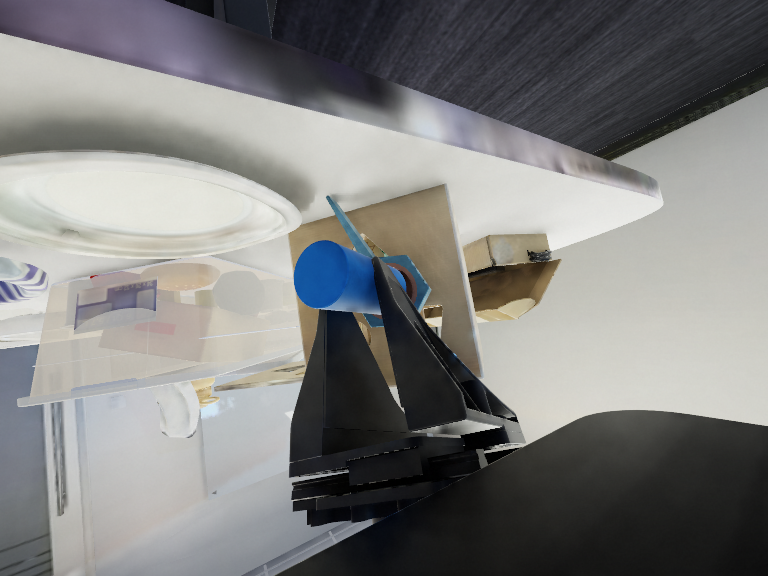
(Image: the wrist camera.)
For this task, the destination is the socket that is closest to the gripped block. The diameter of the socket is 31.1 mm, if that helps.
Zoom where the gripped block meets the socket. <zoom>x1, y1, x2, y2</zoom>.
<zoom>310, 200, 460, 350</zoom>
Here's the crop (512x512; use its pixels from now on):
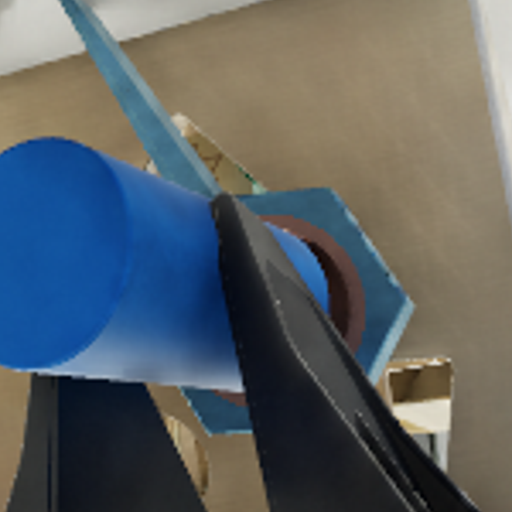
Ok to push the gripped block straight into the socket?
No. Tilt the gripped block's rear end 13° right and 4° down in the image, pivoting on its leading end. Then push it straight in.
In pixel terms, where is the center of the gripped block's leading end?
[252, 308]
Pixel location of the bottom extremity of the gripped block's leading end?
[249, 392]
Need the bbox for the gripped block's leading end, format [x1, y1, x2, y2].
[181, 225, 329, 391]
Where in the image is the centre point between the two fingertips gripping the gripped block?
[158, 252]
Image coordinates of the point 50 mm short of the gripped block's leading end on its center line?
[80, 263]
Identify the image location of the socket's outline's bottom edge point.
[267, 395]
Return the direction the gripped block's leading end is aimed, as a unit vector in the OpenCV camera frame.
[0.45, 0.12, 0.88]
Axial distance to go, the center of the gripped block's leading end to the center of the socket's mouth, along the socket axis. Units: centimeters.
Hard to tell when looking along the axis: probably 0.10 to 2.00 cm. A look from the side would help.
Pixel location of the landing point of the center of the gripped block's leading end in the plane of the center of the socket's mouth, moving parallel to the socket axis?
[267, 311]
